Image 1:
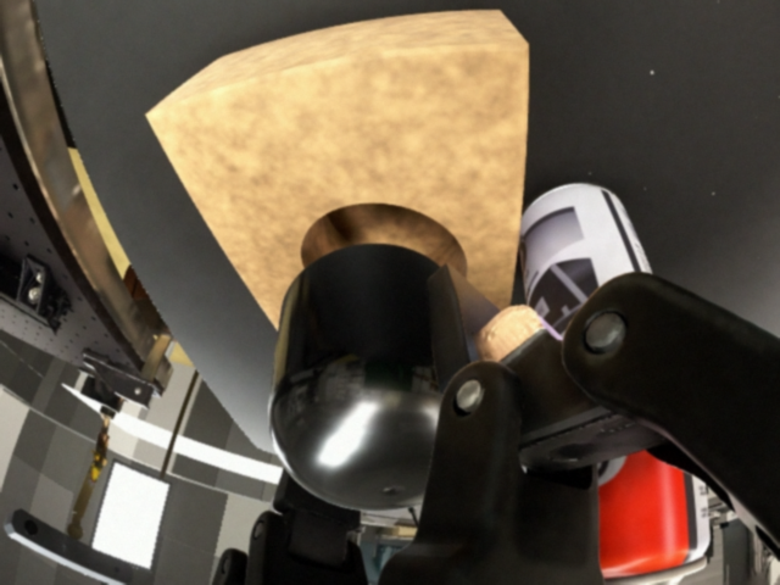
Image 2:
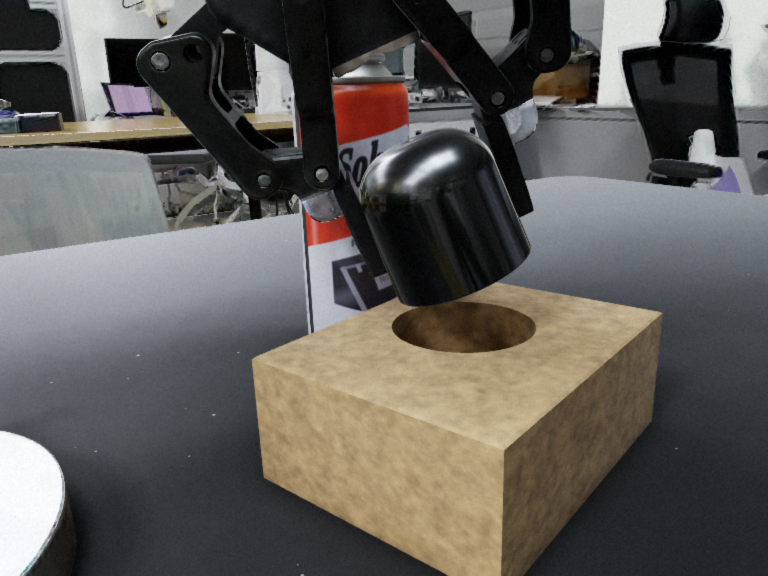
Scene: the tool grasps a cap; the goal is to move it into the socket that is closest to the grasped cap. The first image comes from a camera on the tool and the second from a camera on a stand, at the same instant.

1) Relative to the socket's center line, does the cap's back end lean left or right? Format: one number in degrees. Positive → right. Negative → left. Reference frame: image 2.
-22
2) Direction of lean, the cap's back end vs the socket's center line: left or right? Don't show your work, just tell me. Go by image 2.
Left
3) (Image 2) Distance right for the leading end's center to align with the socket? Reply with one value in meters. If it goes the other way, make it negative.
0.000
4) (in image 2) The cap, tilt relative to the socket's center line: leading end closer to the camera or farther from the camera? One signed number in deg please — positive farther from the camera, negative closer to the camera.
4
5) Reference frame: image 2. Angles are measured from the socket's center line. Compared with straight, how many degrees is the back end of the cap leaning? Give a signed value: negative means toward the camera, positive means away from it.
-4°
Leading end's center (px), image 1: (371, 324)
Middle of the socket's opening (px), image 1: (382, 269)
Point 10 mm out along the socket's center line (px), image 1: (378, 293)
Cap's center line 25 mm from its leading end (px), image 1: (379, 388)
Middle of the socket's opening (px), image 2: (463, 324)
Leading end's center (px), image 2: (463, 271)
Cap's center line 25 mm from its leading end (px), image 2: (437, 211)
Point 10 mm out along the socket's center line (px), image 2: (463, 300)
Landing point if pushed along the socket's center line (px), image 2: (463, 325)
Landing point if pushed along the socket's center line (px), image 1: (381, 268)
